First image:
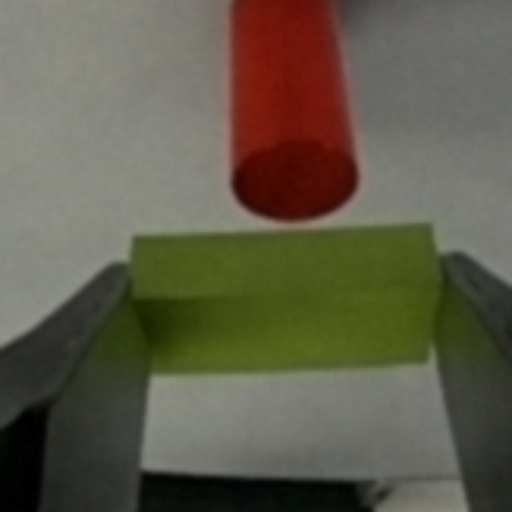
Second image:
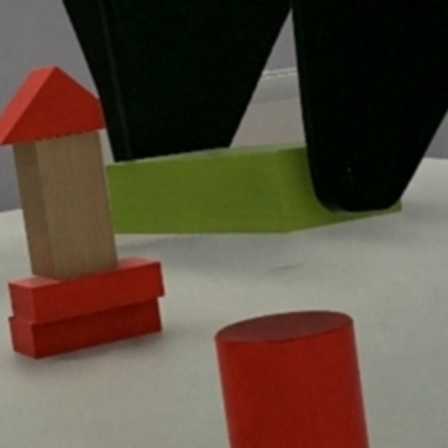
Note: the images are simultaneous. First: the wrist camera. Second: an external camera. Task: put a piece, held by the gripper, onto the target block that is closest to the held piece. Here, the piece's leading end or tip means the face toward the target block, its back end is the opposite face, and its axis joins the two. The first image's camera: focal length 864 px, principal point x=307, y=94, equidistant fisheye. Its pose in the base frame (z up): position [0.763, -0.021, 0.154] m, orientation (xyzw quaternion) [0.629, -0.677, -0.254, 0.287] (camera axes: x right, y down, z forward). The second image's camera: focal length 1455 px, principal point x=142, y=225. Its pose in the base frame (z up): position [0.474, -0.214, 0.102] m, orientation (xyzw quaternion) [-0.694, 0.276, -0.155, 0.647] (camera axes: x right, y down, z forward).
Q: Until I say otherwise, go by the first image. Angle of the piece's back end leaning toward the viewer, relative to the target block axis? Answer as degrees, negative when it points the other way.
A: 2
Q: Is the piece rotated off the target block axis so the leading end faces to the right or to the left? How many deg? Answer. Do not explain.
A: 1° right
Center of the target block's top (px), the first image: x=295, y=185
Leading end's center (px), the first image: x=284, y=273
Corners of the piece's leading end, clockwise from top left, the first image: x=131, y=234, x=432, y=221, x=420, y=305, x=154, y=316
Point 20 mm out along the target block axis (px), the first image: x=302, y=274
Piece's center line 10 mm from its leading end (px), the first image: x=286, y=321
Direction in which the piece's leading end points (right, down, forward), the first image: [-0.04, -0.68, 0.74]
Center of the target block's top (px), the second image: x=283, y=325
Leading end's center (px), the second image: x=250, y=223
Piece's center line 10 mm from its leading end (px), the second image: x=243, y=167
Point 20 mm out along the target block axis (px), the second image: x=268, y=213
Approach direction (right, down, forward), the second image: [0.14, 0.98, 0.12]
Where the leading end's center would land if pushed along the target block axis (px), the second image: x=264, y=326
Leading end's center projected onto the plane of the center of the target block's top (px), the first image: x=279, y=192
